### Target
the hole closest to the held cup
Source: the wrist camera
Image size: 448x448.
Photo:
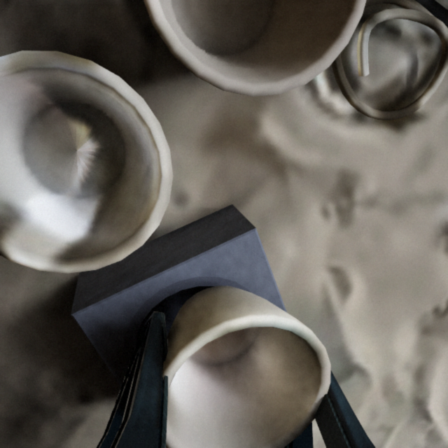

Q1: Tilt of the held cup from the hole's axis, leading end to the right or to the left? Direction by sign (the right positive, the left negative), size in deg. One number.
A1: +1
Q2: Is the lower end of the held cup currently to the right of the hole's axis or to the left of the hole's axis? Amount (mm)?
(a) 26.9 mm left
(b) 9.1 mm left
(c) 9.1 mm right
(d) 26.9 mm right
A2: c
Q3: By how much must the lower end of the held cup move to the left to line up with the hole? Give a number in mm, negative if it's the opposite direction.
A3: +9.1
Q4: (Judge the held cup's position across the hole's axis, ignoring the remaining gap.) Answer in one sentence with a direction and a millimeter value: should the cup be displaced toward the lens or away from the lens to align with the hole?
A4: It should be displaced 6.3 mm away from the lens.
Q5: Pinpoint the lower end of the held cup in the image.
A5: (216, 321)
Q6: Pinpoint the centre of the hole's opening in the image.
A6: (198, 341)
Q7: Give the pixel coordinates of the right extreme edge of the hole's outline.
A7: (255, 317)
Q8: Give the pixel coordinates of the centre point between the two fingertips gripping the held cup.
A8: (231, 337)
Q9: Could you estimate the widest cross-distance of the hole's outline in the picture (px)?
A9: 127 px
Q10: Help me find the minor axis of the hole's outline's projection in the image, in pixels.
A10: 101 px
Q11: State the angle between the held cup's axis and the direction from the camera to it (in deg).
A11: 37°
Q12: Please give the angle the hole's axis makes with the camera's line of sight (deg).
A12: 38°
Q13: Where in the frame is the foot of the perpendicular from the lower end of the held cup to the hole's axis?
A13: (199, 343)
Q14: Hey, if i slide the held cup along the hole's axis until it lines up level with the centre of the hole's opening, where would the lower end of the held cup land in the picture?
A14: (215, 320)
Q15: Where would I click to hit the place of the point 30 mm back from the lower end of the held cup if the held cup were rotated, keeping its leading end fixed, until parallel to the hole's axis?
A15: (239, 375)
